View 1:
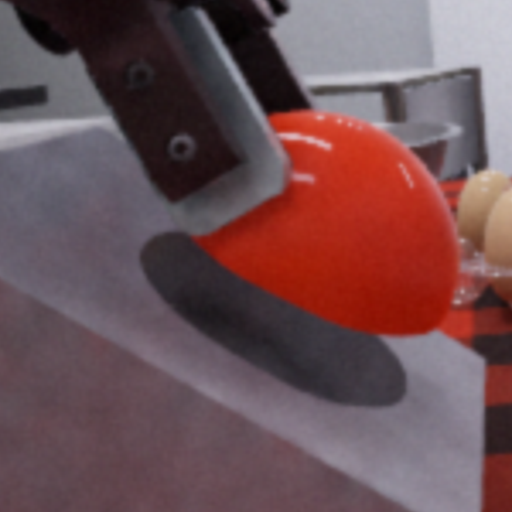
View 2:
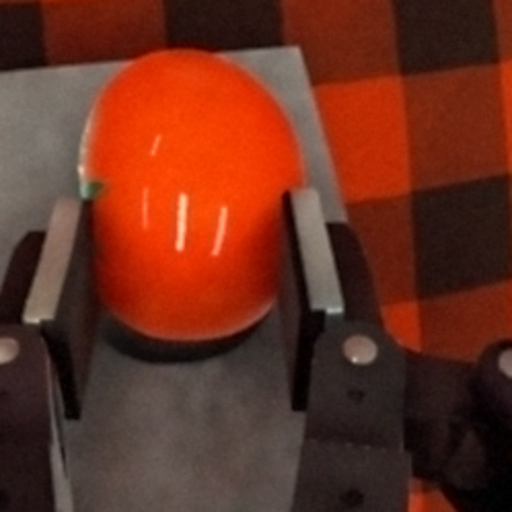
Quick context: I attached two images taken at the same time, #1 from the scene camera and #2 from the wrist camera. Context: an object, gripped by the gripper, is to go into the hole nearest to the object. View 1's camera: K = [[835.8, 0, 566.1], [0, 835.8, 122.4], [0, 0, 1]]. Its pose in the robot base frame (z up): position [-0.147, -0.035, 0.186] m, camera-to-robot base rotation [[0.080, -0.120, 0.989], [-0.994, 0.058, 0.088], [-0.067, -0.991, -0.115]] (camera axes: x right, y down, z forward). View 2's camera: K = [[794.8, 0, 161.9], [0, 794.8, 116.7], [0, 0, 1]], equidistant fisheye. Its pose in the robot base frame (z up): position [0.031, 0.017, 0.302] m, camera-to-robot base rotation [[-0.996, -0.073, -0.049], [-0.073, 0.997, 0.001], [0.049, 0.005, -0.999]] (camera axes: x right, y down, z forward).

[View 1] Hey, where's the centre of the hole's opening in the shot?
(280, 317)

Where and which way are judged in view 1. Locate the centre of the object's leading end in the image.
(312, 255)

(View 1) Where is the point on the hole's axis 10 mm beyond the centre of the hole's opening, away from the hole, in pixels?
(306, 278)

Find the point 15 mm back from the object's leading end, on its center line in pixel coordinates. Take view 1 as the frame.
(345, 195)

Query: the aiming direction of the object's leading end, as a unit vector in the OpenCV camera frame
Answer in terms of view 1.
[-0.50, 0.85, 0.18]

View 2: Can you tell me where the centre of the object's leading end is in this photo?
(187, 198)

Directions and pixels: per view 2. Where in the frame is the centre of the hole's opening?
(177, 230)

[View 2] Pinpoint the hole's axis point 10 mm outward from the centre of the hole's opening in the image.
(178, 207)

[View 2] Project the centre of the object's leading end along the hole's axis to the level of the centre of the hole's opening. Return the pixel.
(186, 235)

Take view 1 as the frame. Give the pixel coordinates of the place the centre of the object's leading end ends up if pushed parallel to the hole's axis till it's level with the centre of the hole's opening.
(272, 317)

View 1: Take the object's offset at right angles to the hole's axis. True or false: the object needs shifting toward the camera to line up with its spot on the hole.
False

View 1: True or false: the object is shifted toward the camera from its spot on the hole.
True

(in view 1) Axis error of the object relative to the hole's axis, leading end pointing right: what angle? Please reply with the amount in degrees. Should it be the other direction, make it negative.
4

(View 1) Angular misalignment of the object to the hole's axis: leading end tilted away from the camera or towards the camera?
away

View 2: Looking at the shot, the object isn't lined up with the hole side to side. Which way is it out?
Right

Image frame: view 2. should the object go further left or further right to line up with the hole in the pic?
further left

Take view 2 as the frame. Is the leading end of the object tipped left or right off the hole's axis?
left

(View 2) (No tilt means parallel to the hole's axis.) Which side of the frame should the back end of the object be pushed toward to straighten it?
Left
